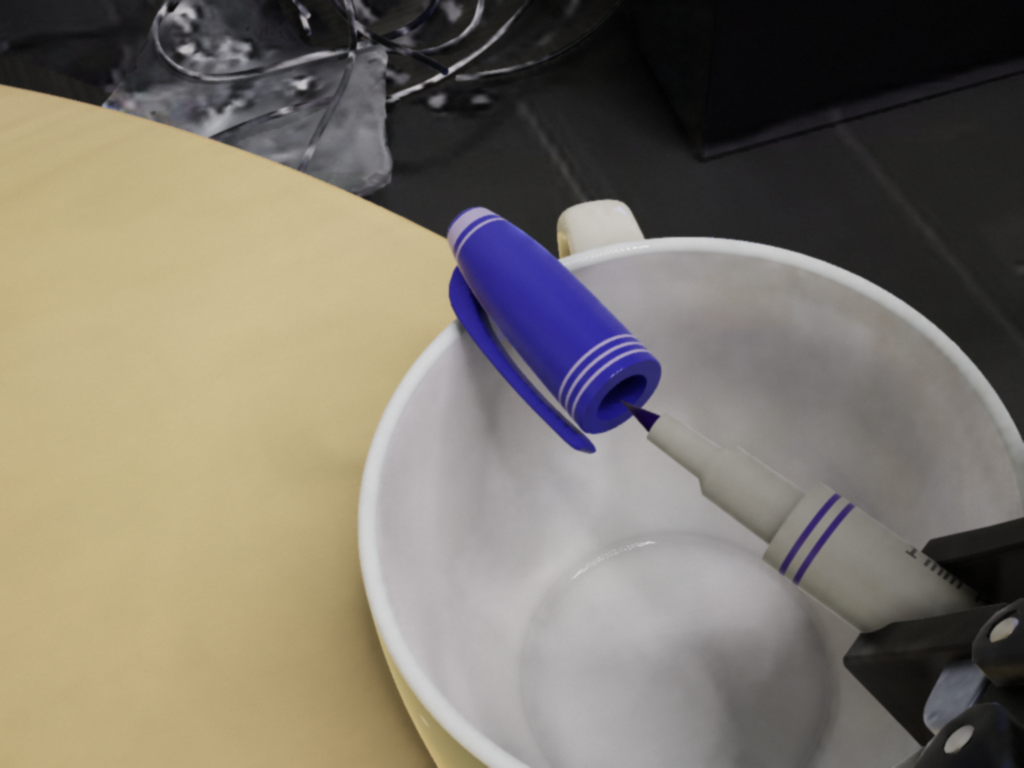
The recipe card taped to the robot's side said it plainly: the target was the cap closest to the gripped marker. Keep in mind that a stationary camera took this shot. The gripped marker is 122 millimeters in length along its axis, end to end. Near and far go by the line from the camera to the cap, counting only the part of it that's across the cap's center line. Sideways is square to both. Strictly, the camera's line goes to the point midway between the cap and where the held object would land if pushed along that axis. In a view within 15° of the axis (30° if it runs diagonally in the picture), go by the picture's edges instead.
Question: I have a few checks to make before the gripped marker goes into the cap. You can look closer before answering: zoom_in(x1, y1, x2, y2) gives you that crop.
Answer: zoom_in(450, 280, 720, 550)
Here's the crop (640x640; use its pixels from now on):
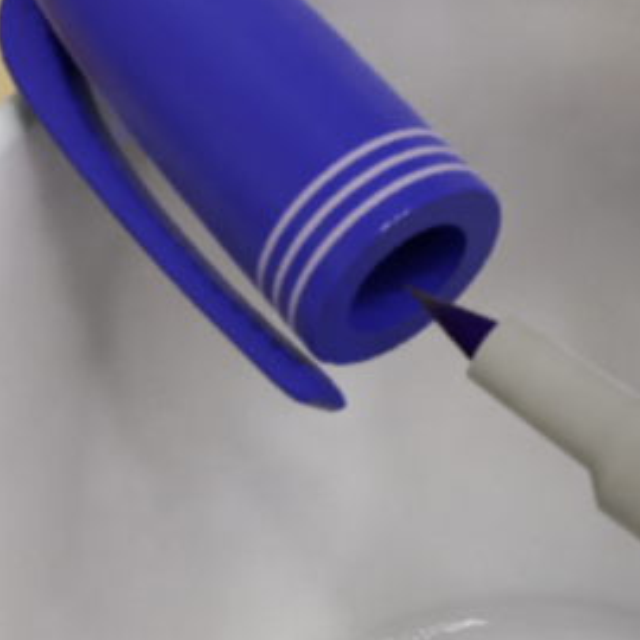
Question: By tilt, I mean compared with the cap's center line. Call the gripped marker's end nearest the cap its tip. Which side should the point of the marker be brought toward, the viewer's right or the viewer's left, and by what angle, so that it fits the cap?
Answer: The viewer's right, 12°
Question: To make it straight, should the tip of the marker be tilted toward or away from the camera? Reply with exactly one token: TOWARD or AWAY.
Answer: AWAY
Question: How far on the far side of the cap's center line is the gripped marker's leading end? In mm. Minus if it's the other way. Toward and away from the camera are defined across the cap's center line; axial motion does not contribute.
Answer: -9.5
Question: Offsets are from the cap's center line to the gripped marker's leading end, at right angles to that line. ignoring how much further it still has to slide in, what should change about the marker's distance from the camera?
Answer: make it farther
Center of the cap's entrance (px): (407, 278)
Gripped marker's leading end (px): (401, 282)
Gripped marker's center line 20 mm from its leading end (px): (629, 444)
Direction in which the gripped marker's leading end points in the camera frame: [-0.76, -0.56, 0.33]
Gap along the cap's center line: 4.3 mm
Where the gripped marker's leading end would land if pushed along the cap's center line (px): (364, 242)
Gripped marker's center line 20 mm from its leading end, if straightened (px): (579, 479)
